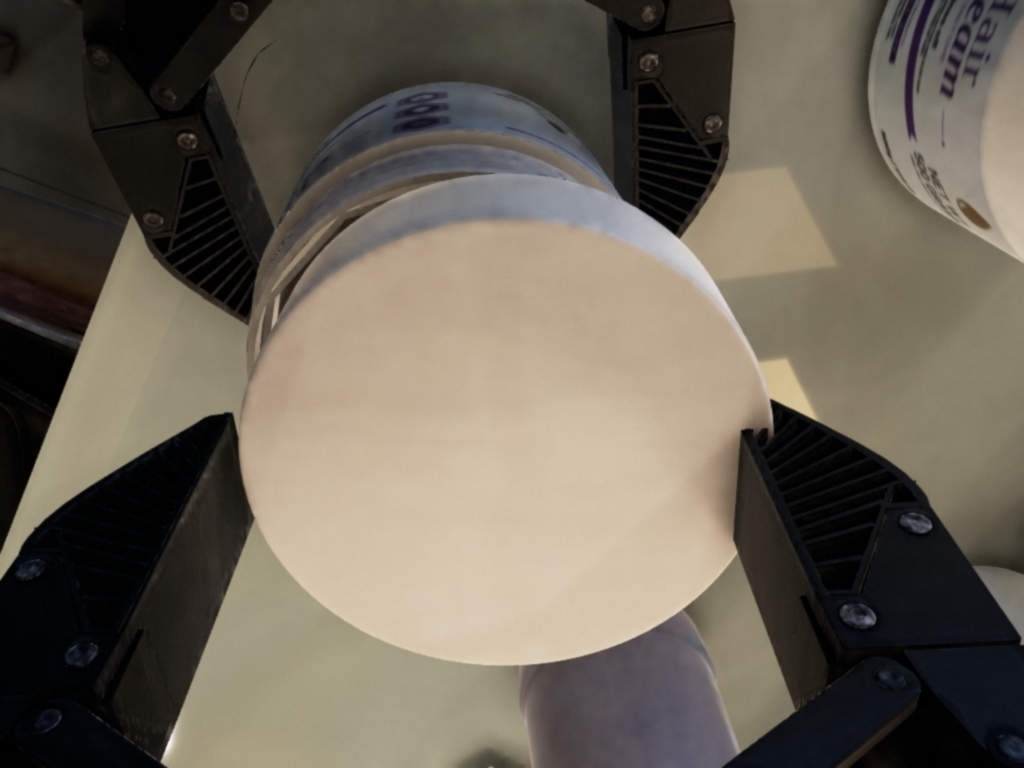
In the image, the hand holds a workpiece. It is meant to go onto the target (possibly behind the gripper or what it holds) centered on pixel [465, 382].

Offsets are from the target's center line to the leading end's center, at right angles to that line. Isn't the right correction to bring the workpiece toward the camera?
Yes

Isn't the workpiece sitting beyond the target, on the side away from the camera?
Yes

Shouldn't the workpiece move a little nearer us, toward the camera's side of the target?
Yes

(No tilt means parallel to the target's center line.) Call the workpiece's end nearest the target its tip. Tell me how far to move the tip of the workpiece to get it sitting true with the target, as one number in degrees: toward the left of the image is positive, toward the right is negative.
4°

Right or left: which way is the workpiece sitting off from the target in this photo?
right

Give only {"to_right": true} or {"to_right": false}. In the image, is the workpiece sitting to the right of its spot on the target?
{"to_right": true}
